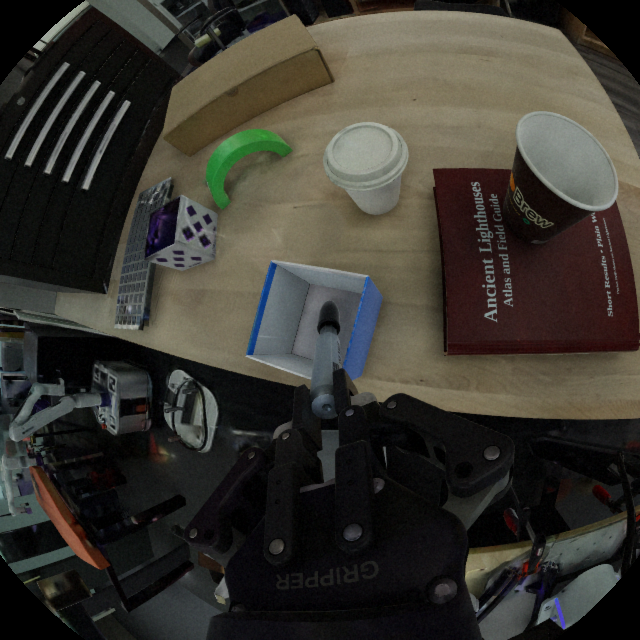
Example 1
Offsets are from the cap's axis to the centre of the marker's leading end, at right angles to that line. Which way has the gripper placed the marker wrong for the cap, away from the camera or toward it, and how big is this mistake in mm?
Away from the camera, 2.7 mm.
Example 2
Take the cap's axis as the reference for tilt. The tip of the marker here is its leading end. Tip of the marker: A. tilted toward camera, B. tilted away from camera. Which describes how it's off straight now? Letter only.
B
